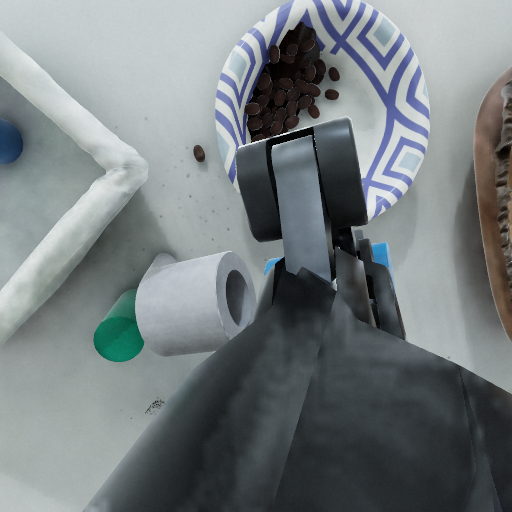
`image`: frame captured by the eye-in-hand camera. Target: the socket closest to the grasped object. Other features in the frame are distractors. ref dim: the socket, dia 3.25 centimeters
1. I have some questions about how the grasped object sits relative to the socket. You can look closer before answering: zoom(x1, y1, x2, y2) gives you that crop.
zoom(150, 110, 450, 410)
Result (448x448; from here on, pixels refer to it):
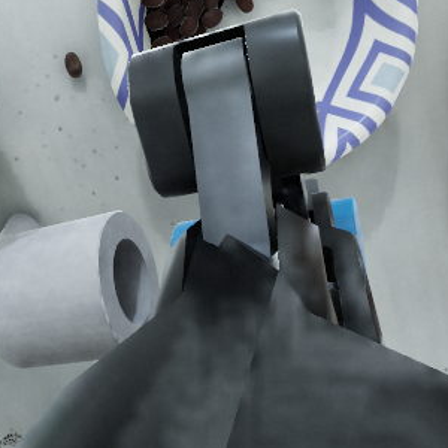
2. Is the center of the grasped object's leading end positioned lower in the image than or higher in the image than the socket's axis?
Higher
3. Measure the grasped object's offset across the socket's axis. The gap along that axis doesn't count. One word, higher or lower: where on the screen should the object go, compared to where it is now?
lower
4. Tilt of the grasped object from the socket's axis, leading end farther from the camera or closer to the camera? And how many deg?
Farther, 5°
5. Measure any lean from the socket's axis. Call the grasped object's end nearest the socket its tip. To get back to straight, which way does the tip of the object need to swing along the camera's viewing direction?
Toward the camera
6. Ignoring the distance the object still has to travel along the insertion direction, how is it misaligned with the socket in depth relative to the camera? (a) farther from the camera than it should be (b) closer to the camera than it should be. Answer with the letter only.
a
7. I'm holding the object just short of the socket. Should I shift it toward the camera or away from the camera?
I should shift it toward the camera.
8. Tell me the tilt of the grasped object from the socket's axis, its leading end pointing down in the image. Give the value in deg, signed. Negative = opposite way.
-4
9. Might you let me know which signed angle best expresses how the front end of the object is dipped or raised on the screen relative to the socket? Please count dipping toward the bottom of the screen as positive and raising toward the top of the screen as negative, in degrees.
-4°
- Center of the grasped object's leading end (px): [186, 260]
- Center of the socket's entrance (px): [133, 281]
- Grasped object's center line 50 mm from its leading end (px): [327, 245]
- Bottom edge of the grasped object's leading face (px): [191, 299]
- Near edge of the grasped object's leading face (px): [170, 262]
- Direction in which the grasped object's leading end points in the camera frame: [-0.90, 0.14, 0.42]
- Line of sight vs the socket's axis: 66°
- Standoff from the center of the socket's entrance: 21 mm
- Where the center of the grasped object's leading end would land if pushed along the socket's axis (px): [135, 269]
